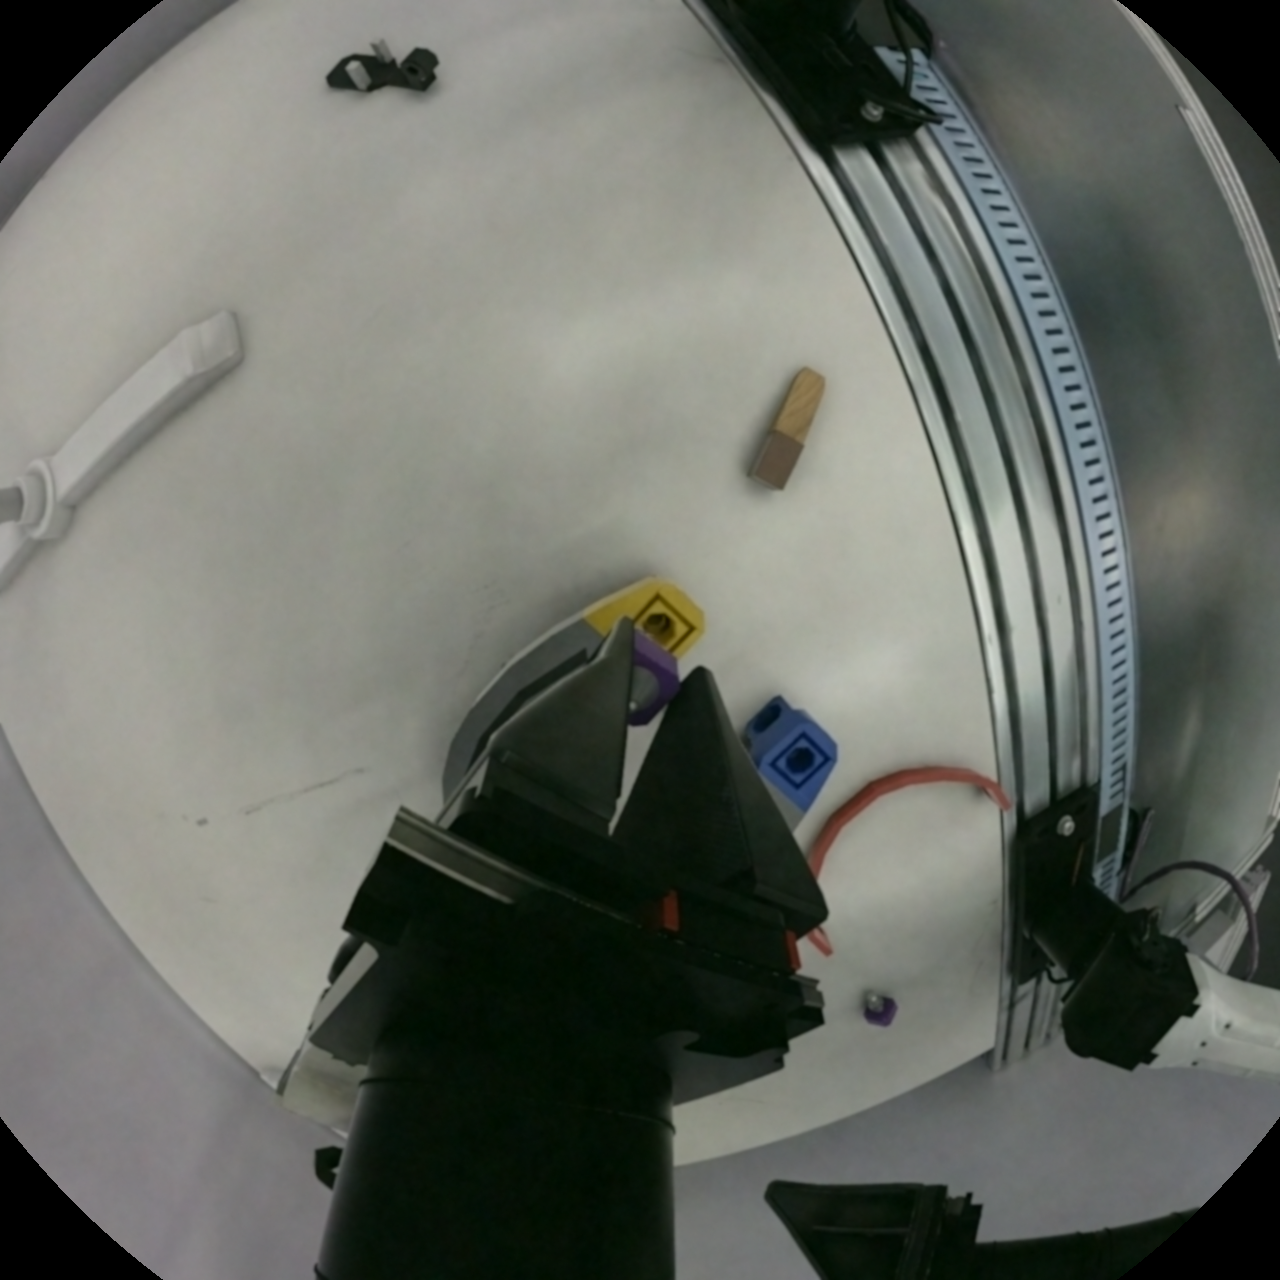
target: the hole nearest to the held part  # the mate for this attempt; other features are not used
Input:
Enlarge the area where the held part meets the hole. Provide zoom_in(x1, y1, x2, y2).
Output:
zoom_in(580, 580, 700, 700)
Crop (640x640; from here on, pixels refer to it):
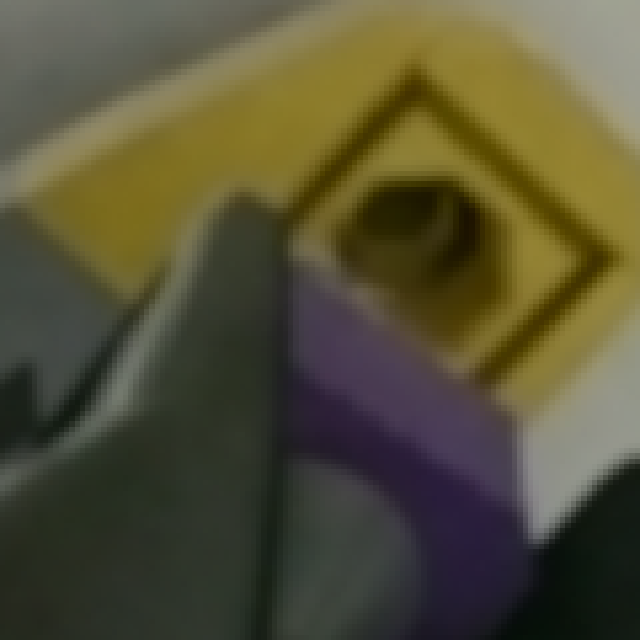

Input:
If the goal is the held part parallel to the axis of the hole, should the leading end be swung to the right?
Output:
No

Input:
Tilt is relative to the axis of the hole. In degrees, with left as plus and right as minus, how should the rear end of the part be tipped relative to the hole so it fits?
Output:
-4°

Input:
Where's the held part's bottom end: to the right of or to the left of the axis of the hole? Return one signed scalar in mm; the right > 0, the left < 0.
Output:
-8.7

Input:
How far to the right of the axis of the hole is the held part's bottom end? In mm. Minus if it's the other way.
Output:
-8.7

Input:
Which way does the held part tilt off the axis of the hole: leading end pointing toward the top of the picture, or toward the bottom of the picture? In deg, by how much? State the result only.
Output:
12 degrees up

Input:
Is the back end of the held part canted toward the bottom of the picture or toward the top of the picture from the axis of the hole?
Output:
Down

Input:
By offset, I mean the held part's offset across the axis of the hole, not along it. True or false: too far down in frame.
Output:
False

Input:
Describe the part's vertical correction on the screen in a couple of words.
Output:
Move it down
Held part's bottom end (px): [304, 288]
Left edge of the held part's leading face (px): [253, 287]
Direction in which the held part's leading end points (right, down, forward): [0.03, -0.44, 0.90]

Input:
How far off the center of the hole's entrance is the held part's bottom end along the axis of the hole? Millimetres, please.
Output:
Can't tell exactly from nearly end-on: probably 11 to 32 mm. A look from the side would help.
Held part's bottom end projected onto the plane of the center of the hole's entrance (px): [291, 212]
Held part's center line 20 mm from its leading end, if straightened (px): [320, 378]
